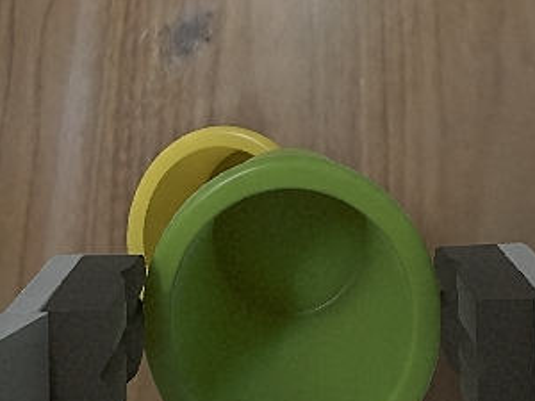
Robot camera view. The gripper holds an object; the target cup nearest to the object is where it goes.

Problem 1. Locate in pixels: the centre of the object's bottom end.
(290, 230)
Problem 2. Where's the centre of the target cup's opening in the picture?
(217, 235)
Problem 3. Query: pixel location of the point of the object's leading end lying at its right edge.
(370, 226)
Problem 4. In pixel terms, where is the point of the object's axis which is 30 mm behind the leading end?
(291, 296)
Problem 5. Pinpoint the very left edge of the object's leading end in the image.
(209, 233)
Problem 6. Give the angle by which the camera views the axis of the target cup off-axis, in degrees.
25°
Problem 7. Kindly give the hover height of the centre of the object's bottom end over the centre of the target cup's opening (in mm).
6 mm
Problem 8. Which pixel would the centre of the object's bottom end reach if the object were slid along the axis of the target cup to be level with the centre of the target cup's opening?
(295, 224)
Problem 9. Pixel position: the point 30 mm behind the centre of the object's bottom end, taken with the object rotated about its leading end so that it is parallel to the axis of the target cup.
(250, 267)
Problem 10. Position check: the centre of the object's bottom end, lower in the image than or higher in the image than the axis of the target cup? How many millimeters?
higher, 4 mm
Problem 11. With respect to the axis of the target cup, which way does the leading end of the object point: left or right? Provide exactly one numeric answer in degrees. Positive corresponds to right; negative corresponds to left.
-14
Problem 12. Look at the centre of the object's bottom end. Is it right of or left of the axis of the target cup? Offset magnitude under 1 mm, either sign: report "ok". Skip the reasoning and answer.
right
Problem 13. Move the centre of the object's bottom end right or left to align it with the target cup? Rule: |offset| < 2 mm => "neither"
left
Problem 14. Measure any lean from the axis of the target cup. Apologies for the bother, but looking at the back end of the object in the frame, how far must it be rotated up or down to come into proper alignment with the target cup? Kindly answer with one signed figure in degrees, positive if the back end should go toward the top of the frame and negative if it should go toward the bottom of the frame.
+9°
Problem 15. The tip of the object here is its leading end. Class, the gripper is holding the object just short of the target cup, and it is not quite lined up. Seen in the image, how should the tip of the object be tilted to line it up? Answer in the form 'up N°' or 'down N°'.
down 9°
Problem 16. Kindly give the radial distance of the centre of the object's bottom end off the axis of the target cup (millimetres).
22 mm
